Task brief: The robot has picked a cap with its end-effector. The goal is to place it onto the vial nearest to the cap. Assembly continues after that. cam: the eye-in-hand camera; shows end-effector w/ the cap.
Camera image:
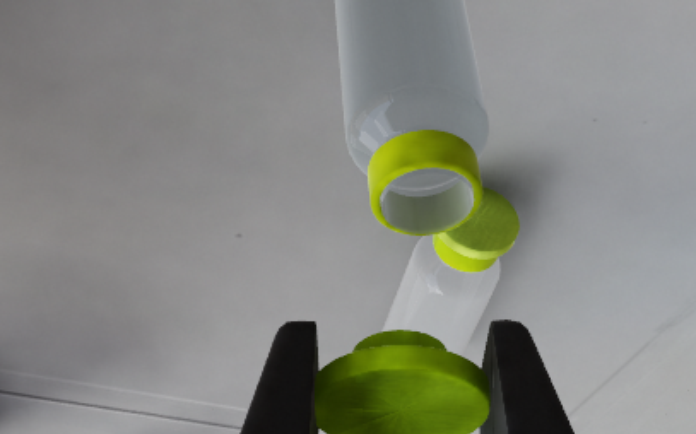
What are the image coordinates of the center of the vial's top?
(427, 201)

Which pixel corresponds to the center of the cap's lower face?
(400, 352)

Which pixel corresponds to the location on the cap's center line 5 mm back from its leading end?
(400, 398)

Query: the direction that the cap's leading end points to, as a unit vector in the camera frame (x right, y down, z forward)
[-0.05, -0.78, 0.62]

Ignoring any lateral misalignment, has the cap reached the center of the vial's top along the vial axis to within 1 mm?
No

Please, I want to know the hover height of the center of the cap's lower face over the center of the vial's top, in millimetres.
29 mm

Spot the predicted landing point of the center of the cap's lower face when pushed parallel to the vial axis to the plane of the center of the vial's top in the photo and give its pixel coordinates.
(376, 146)

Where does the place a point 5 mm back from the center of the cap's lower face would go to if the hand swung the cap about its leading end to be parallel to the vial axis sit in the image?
(405, 396)

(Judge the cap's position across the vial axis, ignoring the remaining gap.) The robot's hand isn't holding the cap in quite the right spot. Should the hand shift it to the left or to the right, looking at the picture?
It should shift it to the right.

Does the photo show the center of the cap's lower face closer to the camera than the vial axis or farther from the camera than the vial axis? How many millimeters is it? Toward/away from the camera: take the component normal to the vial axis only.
Closer, 11 mm

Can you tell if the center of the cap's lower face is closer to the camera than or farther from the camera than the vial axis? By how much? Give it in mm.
Closer, 11 mm

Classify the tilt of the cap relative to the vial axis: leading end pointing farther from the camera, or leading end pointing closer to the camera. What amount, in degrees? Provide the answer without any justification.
Closer, 4 degrees

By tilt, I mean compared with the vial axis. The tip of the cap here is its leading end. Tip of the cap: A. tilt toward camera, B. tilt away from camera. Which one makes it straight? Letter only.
B

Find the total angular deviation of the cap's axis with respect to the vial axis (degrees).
7 degrees
